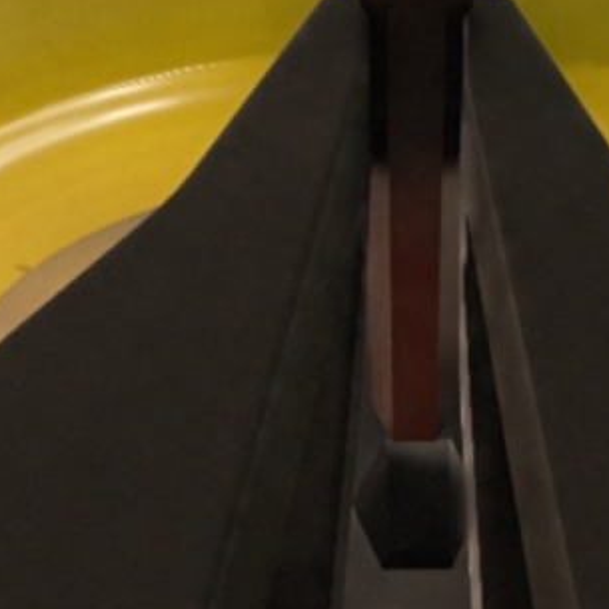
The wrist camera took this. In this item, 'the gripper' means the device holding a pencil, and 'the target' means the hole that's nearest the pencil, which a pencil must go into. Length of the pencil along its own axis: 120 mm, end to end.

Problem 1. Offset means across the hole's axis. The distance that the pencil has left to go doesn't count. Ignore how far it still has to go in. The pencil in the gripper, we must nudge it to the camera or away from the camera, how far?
To the camera, 5.0 mm.
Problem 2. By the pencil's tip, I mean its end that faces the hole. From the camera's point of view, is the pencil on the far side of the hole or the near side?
The far side
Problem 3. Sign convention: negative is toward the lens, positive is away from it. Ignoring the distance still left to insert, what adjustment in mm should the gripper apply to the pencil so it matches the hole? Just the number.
-5.0
